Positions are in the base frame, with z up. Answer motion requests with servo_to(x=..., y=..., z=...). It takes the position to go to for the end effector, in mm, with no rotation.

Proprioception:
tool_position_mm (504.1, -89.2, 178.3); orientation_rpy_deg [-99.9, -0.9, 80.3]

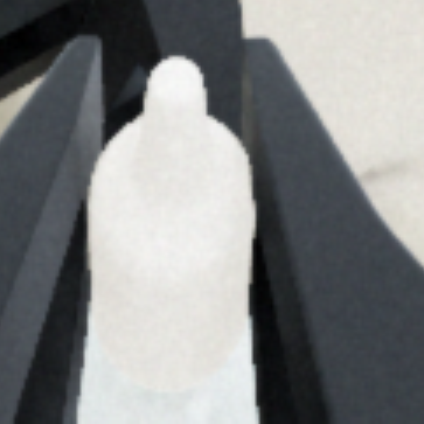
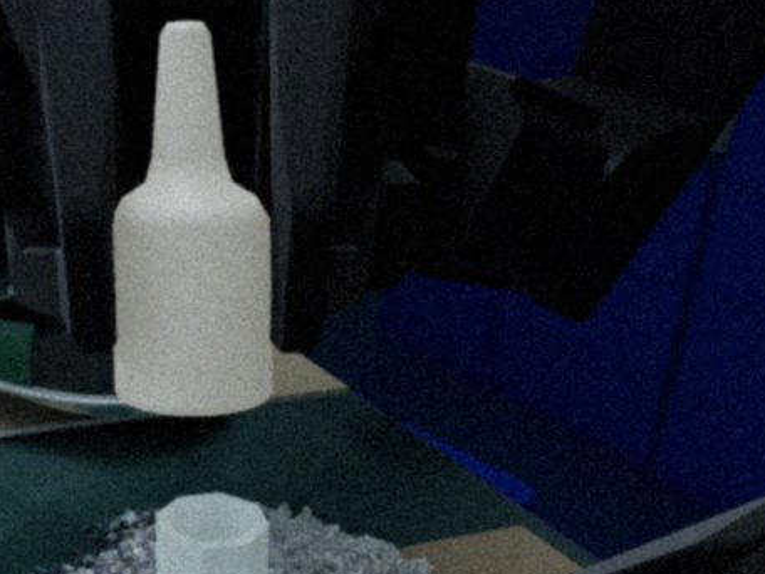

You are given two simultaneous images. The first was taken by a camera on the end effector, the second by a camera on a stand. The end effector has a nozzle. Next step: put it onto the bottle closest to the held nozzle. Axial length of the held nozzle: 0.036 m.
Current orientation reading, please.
[-99.9, -0.9, 80.3]
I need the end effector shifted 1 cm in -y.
servo_to(x=504.1, y=-99.2, z=178.3)
